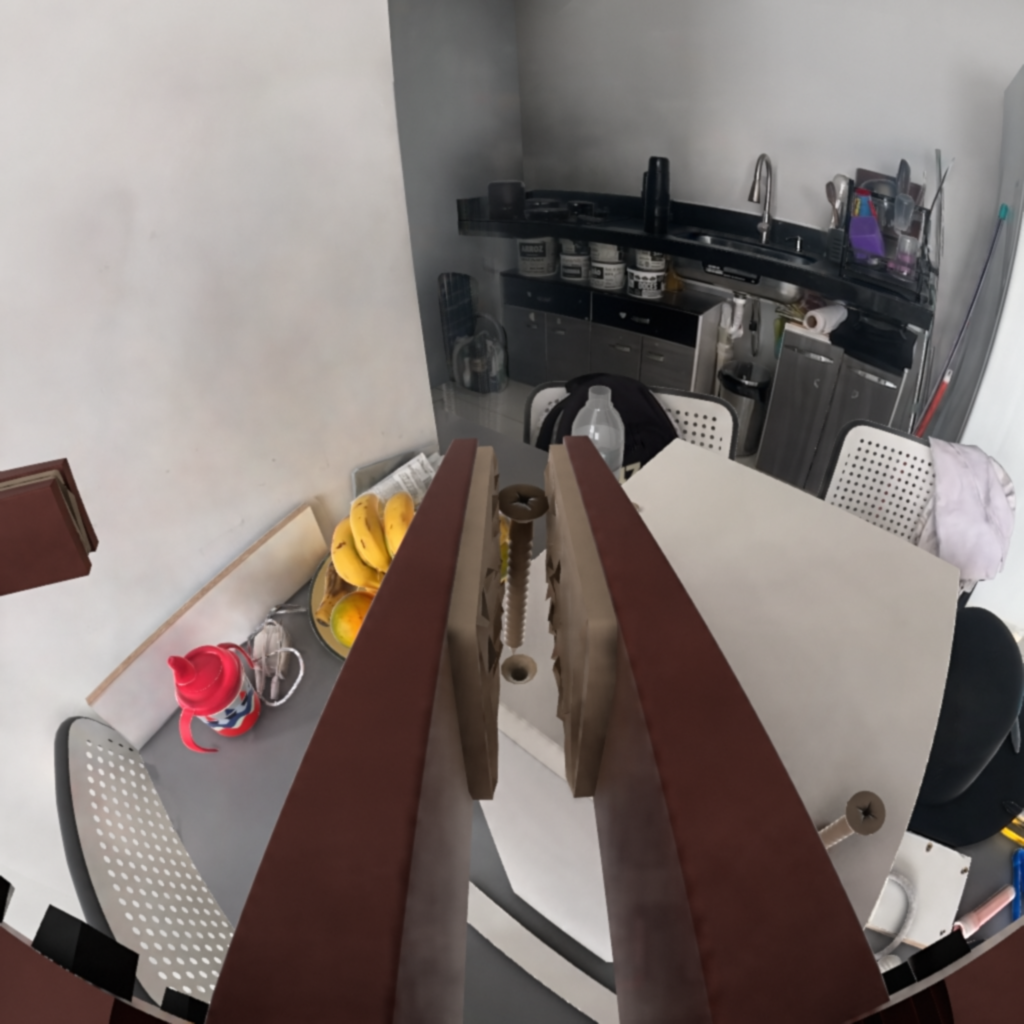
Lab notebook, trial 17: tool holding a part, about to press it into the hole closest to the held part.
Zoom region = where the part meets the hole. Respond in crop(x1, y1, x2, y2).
crop(400, 510, 650, 760)
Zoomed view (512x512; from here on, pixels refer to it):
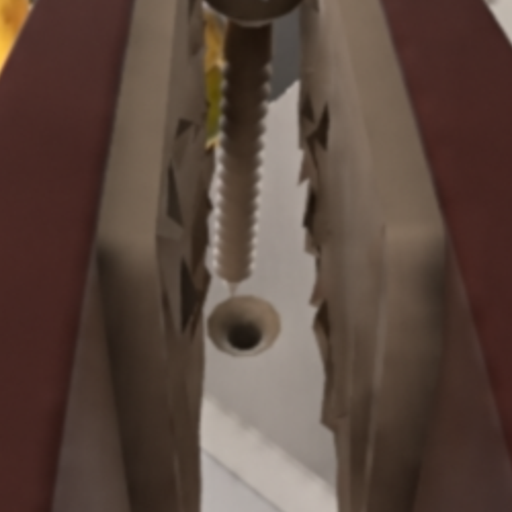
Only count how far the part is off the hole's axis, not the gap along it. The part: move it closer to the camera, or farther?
Farther
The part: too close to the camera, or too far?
Too close
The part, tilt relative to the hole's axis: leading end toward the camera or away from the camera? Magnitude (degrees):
away, 1 degree
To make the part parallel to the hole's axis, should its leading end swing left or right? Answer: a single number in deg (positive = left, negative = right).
-5
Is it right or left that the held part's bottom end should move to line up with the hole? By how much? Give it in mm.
right, 0.9 mm
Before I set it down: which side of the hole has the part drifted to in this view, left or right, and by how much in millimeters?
Left, 0.9 millimeters
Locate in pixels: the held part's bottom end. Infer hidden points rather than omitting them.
(231, 296)
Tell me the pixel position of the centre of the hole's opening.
(243, 325)
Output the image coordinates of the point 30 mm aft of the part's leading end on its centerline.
(247, 52)
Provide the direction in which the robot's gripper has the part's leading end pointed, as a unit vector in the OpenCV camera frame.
[-0.04, 0.77, 0.64]
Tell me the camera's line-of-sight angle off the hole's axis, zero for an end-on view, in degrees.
33 degrees
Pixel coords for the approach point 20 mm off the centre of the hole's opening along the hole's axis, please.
(234, 203)
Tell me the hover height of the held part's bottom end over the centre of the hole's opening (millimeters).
13.0 mm
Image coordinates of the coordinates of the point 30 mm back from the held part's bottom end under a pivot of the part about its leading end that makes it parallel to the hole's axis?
(210, 50)
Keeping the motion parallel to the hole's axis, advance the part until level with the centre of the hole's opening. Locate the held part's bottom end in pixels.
(238, 368)
